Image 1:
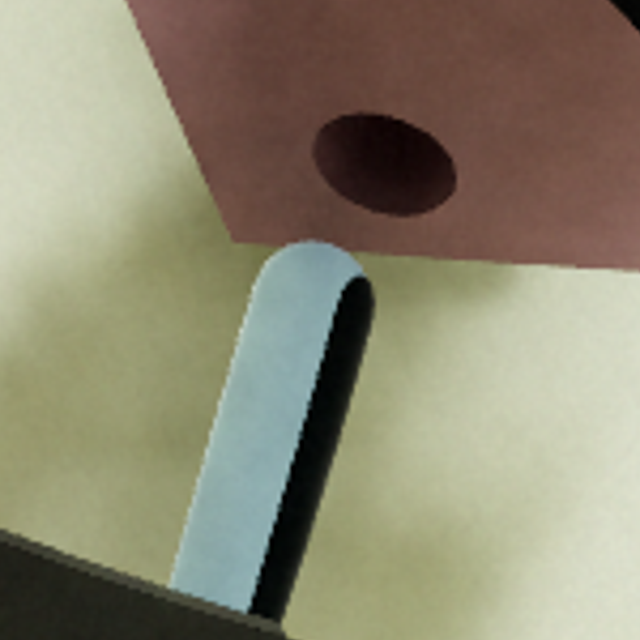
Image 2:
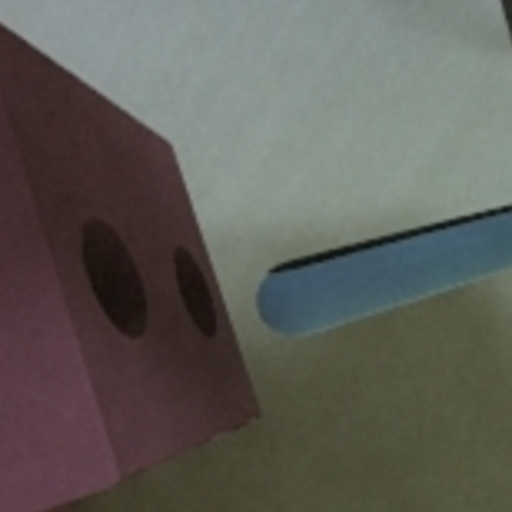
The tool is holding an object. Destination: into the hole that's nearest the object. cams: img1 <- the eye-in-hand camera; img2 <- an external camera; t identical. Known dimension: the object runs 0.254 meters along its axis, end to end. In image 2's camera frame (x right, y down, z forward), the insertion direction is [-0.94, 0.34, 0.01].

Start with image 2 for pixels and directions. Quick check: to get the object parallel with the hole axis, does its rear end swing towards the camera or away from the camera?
towards
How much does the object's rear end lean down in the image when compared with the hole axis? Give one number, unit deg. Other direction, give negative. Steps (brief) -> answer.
Leading end at (258, 310)
30 mm back along its center line: (426, 264)
If it were straight, that would be at (423, 250)
The difference has a component of 14.7 px down in the image
At about 5.81 px/mm, that's 14.7 / 5.81 = 2.5 mm
Its rear end leans asin(2.5 / 30) = 5° that way, so its leading end points up in the image
Final answer: 5
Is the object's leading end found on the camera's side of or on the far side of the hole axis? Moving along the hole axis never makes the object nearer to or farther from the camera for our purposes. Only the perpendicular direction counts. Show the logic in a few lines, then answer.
Image 2: leading end at (258, 310), hole at (195, 291)
Image 1: leading end at (328, 250), hole at (383, 167)
Let g be the gap along the axis, d the offset away from image 2's camera, and s the offset downward in image 2
s ≈ 6.5 mm
In image 2 it looks 8.6 mm out along the axis: 0.97 g + 0.25 d - 0.01 s = 8.6
In image 1 it looks -3.8 mm across the axis (right is positive): 0.41 d - 0.91 s = -3.8
Solving: g = 7.6 mm, d = 5.2 mm
Final answer: far side
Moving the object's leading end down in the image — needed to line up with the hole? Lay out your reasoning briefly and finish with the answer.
Leading end at (258, 310), hole at (195, 291)
Gap along the axis ≈ 7.6 mm
Pushed straight in, it lands at (216, 325)
Its miss has a component of 38.6 px down in the image
Scale that way ≈ 5.97 px/mm
Offset = 38.6 / 5.97 = 6.5 mm
Final answer: no
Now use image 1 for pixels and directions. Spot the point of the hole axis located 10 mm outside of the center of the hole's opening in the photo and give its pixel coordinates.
(365, 240)
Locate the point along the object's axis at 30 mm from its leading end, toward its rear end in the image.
(249, 505)
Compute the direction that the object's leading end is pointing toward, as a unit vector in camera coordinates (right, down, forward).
[0.28, -0.84, 0.46]
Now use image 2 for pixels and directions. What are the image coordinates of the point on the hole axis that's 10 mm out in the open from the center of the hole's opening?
(252, 271)
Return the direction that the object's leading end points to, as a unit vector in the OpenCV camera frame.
[-0.96, 0.26, -0.10]
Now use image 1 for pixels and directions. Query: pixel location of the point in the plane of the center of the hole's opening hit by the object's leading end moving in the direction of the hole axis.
(343, 197)
